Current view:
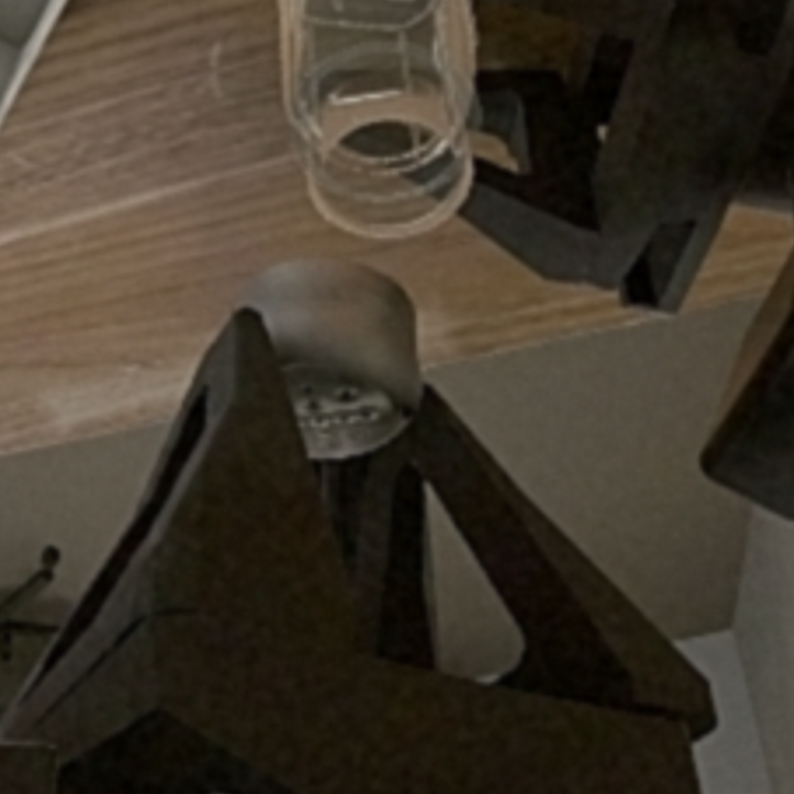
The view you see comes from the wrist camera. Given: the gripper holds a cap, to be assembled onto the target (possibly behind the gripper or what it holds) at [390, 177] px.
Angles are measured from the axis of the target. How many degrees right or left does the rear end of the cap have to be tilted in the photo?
3° right.

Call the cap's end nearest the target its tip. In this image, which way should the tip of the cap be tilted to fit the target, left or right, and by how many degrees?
Left, 3 degrees

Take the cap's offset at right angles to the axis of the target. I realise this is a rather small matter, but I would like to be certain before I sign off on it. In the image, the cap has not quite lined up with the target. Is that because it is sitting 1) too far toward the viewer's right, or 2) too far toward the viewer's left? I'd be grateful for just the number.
2

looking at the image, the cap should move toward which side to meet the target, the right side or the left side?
the right side

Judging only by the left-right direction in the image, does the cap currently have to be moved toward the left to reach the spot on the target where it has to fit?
No

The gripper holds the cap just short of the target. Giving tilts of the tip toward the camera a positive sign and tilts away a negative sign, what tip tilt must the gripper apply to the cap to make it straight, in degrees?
-3°

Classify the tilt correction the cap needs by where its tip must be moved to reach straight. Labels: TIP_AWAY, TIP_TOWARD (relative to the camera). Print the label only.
TIP_AWAY

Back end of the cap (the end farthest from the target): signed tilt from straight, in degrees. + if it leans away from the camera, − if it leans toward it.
3°

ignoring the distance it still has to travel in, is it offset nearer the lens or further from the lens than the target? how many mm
further from the lens, 17.8 mm
